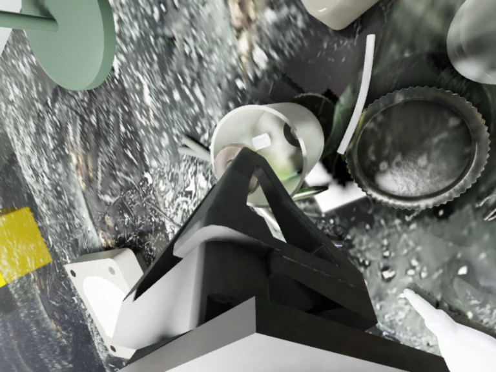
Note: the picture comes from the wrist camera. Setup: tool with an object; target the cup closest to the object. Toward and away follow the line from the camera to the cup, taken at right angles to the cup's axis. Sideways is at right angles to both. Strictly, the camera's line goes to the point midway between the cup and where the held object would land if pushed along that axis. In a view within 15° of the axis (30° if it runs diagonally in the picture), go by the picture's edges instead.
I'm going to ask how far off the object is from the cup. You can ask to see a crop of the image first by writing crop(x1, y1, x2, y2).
crop(160, 70, 340, 250)
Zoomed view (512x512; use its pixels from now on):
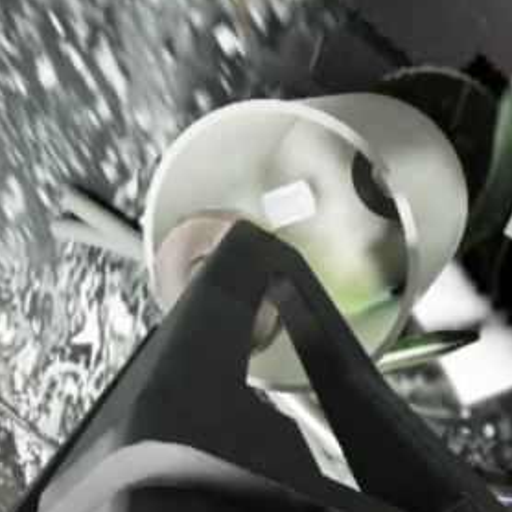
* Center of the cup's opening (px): (270, 255)
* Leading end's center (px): (228, 281)
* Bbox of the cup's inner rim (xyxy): [151, 110, 408, 384]
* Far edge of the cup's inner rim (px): (173, 312)
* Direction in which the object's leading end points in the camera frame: [0.47, -0.31, 0.83]
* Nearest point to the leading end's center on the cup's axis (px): (259, 261)
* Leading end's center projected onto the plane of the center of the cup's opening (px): (239, 274)

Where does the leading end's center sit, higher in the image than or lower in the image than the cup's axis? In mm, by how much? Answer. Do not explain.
0 mm

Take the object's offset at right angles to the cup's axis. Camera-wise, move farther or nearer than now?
Nearer

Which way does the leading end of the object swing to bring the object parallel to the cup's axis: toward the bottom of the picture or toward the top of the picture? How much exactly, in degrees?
Up, 2°
